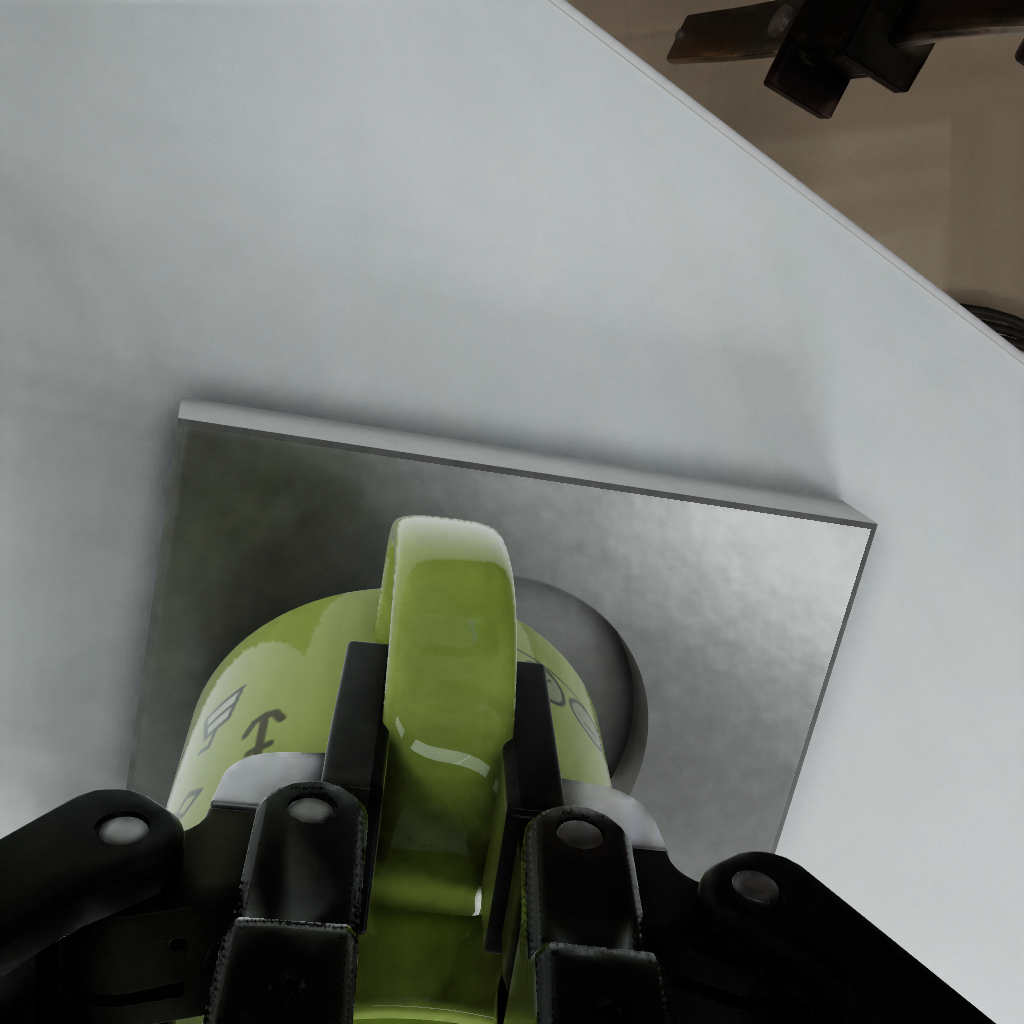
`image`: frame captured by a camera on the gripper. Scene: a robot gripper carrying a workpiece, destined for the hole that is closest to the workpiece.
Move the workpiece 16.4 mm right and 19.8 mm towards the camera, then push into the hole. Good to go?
No. That move goes the wrong way. Tilt the workpiece's rear end 11.1° right and 7.3° towards the camera, pivoting on its leading end. Move the workpiece 16.4 mm right and 19.8 mm away from the camera. Then slide it straight in.
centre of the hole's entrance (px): [472, 745]
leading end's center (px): [397, 759]
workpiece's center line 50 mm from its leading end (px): [388, 955]
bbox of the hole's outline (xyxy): [285, 574, 648, 902]
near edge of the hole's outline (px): [423, 583]
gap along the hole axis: 28.4 mm
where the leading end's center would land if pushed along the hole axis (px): [381, 696]
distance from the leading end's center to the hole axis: 25.7 mm
